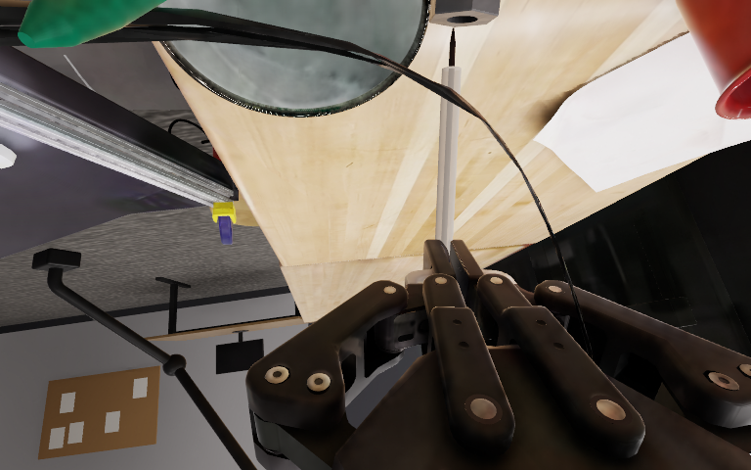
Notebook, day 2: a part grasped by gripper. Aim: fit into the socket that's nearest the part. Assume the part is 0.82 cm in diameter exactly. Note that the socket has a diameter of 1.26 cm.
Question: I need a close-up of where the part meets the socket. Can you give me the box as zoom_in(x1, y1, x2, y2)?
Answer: zoom_in(400, 10, 510, 120)
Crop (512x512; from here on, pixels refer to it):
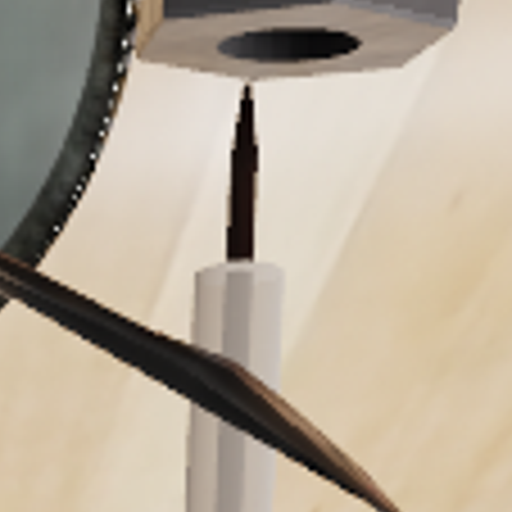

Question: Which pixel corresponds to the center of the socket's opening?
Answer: (288, 45)

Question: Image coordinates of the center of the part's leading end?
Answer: (247, 84)

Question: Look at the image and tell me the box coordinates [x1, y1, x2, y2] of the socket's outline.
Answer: [215, 27, 361, 62]

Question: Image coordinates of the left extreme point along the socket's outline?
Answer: (215, 47)

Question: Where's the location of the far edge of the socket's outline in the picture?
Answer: (285, 62)

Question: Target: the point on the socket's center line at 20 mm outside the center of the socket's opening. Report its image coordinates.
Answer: (265, 294)

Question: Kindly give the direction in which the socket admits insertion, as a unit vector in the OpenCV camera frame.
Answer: [0.02, -0.94, -0.33]

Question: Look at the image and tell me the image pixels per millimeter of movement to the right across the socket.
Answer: 11.6

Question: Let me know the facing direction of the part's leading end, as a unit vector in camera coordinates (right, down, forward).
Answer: [0.01, -0.98, -0.18]

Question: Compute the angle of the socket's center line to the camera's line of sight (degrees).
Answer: 78°

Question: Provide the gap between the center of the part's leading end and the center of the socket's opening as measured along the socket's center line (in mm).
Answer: 2.5 mm

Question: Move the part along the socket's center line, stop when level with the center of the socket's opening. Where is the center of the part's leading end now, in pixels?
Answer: (250, 52)

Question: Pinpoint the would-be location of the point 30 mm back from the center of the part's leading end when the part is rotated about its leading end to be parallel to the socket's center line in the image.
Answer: (217, 438)

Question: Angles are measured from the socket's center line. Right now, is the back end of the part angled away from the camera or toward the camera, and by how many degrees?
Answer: Toward the camera, 8 degrees

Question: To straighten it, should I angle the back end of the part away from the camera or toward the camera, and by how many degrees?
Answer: Away from the camera, 8 degrees

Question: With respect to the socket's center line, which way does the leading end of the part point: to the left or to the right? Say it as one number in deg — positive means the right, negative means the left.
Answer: -3

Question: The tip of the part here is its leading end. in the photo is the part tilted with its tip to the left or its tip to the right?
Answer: left

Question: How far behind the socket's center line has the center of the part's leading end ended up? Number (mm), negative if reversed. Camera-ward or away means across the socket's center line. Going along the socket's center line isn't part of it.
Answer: 2.1
